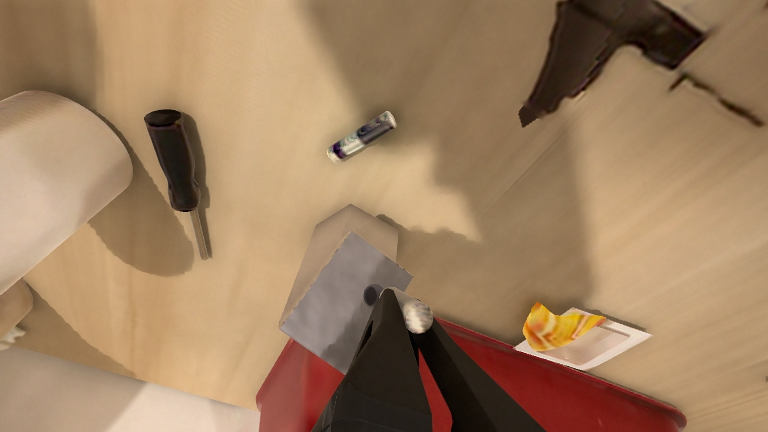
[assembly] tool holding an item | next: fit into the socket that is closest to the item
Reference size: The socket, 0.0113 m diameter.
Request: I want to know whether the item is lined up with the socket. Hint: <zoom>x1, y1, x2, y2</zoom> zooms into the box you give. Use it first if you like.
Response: <zoom>320, 230, 420, 330</zoom>
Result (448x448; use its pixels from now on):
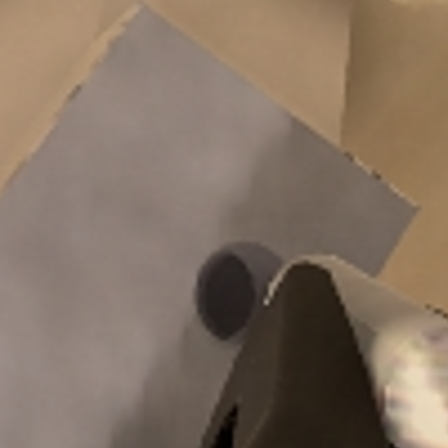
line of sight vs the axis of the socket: 15°
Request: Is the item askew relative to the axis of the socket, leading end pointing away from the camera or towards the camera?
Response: away
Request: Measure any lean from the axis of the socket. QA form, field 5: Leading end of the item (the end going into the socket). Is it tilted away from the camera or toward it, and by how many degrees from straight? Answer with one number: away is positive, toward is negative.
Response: 4°
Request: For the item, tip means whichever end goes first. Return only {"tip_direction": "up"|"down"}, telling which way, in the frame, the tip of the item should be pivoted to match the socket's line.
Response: {"tip_direction": "down"}
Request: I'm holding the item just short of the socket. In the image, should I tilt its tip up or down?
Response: Down
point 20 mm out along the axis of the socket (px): (296,292)
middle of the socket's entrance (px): (244,293)
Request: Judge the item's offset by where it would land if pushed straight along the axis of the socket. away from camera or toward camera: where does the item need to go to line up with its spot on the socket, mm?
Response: toward camera, 3 mm
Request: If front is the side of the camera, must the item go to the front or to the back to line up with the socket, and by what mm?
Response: To the front, 3 mm.
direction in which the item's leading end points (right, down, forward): [-0.21, 0.07, 0.98]
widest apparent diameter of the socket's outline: 106 px
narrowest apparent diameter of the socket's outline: 98 px
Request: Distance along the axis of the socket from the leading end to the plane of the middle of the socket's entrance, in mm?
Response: Can't tell exactly from nearly end-on: roughly 9 to 28 mm. A side view would help.
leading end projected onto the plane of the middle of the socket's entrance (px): (273,302)
